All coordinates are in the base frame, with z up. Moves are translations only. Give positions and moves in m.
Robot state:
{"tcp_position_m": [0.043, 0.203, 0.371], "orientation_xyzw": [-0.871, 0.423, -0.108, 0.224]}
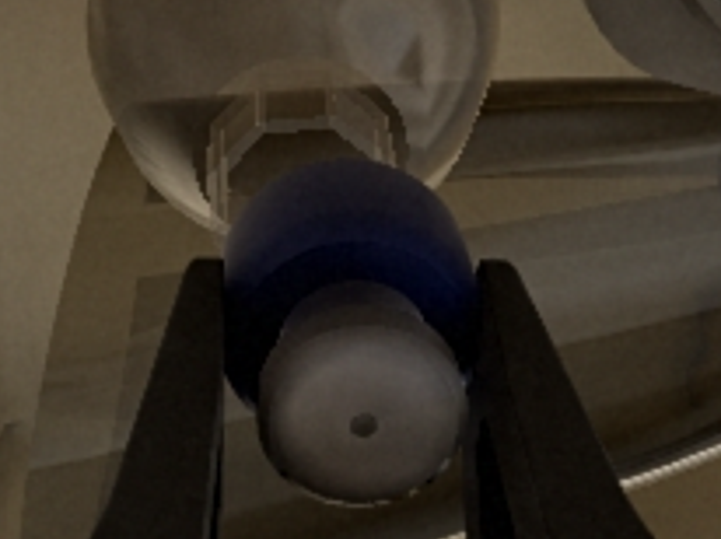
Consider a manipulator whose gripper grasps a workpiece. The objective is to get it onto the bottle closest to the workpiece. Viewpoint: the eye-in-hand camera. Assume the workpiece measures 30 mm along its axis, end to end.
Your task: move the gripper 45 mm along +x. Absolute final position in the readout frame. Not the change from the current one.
[0.088, 0.203, 0.371]
